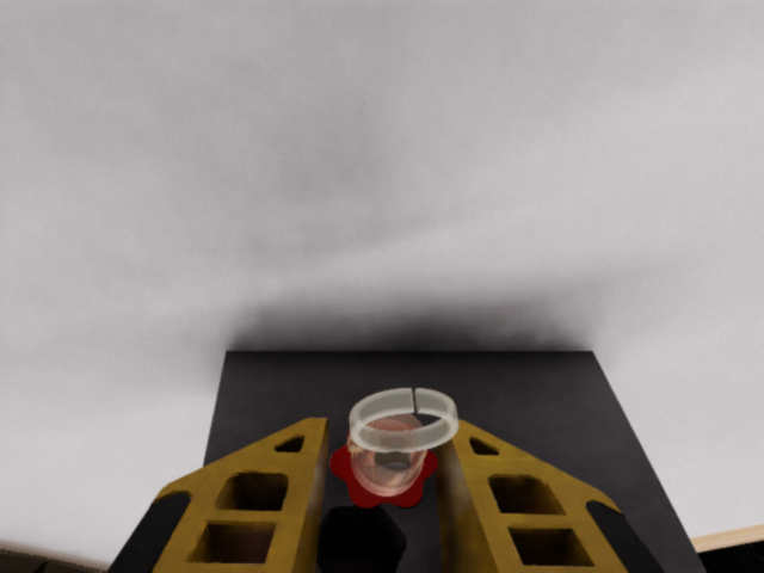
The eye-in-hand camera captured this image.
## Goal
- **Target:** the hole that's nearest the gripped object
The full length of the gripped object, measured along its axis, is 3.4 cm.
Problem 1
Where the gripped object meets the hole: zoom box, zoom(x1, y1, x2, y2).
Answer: zoom(200, 183, 590, 573)
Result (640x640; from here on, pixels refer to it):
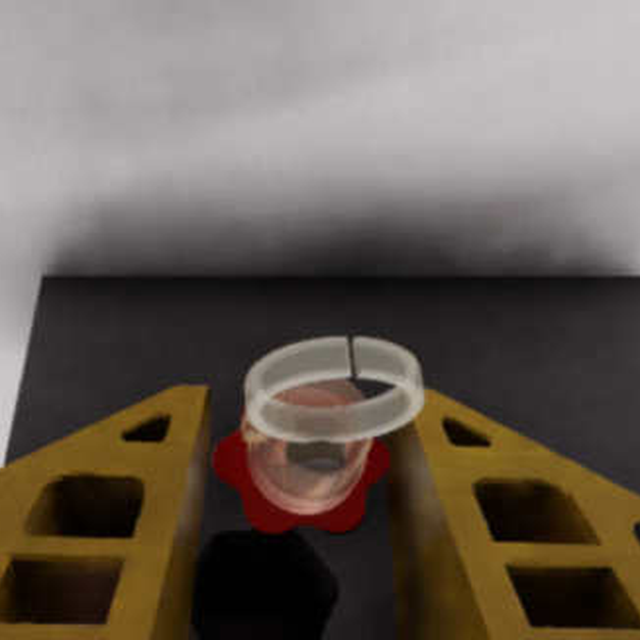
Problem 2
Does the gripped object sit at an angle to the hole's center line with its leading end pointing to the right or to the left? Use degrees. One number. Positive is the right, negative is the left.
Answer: -6
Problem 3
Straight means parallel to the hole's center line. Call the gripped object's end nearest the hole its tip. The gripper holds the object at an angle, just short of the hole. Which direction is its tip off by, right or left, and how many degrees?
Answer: Left, 6 degrees
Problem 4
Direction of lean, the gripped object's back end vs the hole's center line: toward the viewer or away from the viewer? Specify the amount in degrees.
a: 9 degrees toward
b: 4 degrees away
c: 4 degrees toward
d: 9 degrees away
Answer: a
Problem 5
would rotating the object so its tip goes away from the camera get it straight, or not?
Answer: no
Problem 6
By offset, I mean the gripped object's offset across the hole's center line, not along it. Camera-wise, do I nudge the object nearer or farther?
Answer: nearer
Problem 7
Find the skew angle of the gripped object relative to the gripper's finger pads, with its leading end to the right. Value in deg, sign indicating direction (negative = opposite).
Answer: -6
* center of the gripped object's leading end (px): [299, 465]
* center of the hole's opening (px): [258, 592]
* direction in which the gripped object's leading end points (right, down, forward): [-0.17, 0.63, 0.76]
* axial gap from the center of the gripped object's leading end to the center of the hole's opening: 28 mm
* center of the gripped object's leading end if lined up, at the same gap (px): [270, 506]
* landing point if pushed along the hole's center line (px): [284, 553]
